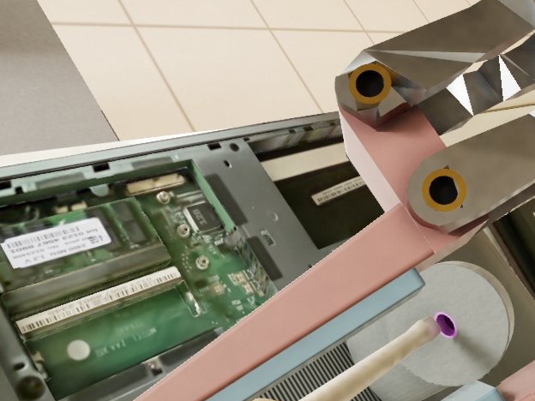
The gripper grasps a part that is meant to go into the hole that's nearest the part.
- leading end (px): (435, 323)
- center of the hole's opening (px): (445, 325)
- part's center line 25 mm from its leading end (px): (418, 336)
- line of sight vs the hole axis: 13.1°
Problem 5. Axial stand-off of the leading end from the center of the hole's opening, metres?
Can't tell exactly when looking along the axis: about 0.000 to 0.023 m. A side view would settle it.
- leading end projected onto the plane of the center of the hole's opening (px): (437, 322)
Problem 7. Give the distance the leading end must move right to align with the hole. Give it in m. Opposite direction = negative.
+0.003
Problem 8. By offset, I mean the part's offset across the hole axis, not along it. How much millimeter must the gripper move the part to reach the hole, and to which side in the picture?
3 mm to the right
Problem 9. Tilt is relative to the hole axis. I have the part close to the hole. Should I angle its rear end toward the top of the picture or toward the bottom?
Top
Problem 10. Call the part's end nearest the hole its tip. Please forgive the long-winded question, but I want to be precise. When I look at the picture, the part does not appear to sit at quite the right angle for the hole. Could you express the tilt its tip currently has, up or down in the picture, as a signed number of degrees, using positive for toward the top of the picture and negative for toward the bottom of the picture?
+2.8°
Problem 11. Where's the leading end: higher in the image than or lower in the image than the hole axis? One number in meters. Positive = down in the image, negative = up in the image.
-0.001
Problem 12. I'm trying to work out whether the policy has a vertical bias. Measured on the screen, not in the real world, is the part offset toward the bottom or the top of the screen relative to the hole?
Top
